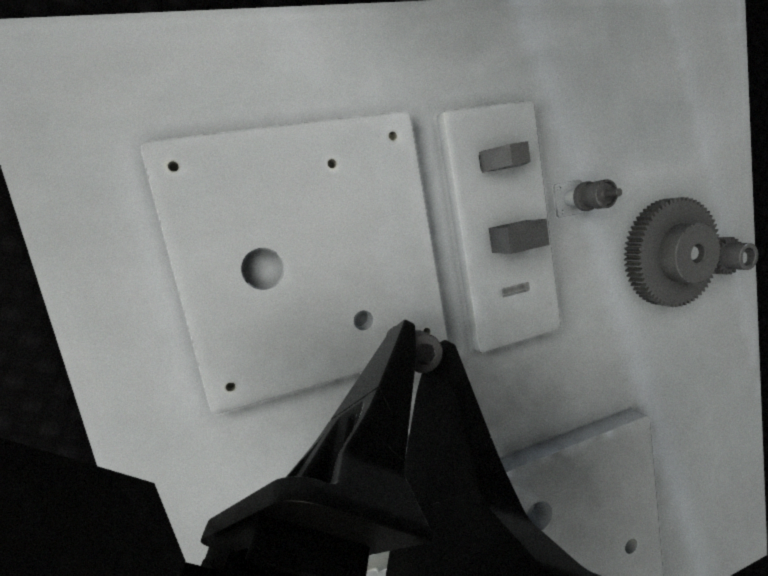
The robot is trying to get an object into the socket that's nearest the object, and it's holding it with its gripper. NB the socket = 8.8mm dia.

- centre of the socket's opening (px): (363, 320)
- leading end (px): (395, 336)
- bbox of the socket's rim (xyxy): [354, 310, 373, 330]
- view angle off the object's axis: 24°
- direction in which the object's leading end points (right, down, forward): [-0.32, -0.11, 0.94]
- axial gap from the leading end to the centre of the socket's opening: 31.5 mm
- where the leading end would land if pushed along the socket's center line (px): (372, 321)

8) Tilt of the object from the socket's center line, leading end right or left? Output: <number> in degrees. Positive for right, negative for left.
0

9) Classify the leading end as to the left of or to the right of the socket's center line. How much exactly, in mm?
right, 4.2 mm

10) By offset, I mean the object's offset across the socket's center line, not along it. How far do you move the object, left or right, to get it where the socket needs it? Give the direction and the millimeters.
4.2 mm left

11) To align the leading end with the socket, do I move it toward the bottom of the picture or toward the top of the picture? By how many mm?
up, 0.8 mm

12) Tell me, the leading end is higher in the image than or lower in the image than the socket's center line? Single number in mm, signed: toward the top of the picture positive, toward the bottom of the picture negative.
-0.8
